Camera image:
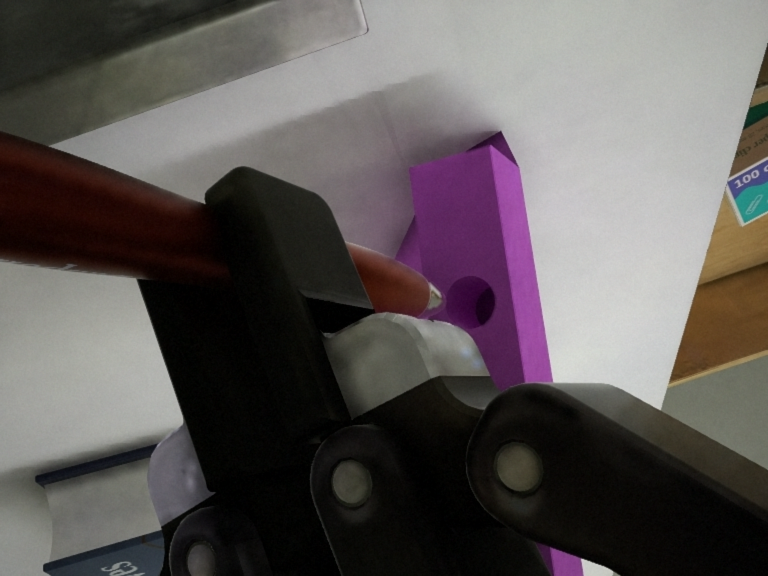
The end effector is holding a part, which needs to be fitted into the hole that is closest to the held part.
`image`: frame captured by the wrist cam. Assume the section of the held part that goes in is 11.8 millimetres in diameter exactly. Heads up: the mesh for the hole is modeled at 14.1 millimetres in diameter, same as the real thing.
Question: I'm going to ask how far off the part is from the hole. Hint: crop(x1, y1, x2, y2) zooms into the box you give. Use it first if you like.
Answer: crop(300, 190, 570, 460)
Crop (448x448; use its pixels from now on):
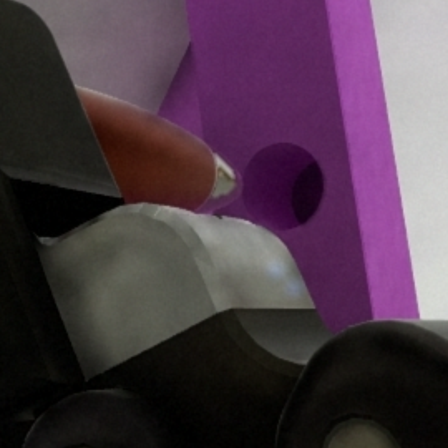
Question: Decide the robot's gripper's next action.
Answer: Shift the part 1.7 mm up in the image and 5.6 mm farther from the camera. Then slide it straight in.
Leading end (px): (231, 186)
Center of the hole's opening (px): (281, 186)
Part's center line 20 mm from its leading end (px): (164, 169)
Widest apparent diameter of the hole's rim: 88 px
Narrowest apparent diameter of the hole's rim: 81 px
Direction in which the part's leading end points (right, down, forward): [0.47, 0.12, 0.88]
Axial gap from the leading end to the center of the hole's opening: 32.1 mm
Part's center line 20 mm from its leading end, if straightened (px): (166, 172)
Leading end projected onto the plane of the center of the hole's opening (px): (311, 204)
